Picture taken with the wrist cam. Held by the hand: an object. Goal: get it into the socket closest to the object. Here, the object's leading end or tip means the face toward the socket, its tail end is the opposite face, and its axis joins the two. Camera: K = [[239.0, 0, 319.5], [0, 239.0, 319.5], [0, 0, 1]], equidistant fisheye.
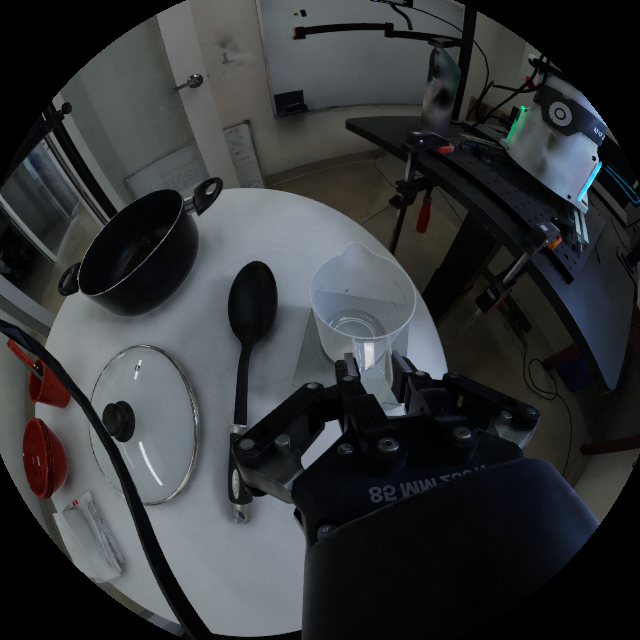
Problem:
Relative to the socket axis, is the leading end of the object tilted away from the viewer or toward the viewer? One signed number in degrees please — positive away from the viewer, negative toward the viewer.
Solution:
-4.7
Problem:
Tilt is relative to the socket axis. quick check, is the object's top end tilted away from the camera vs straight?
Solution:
yes
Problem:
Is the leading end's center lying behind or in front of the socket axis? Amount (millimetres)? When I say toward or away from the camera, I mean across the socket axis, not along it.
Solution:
In front, 3.7 mm
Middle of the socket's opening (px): (353, 339)
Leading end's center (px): (353, 339)
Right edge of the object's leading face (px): (382, 345)
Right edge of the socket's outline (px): (387, 346)
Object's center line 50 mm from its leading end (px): (358, 314)
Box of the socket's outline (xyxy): [319, 309, 387, 372]
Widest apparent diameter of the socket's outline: 68 px
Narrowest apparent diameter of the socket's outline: 63 px
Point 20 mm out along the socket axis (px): (355, 332)
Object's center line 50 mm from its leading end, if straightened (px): (357, 318)
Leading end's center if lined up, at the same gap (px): (354, 336)
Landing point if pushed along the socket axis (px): (352, 342)
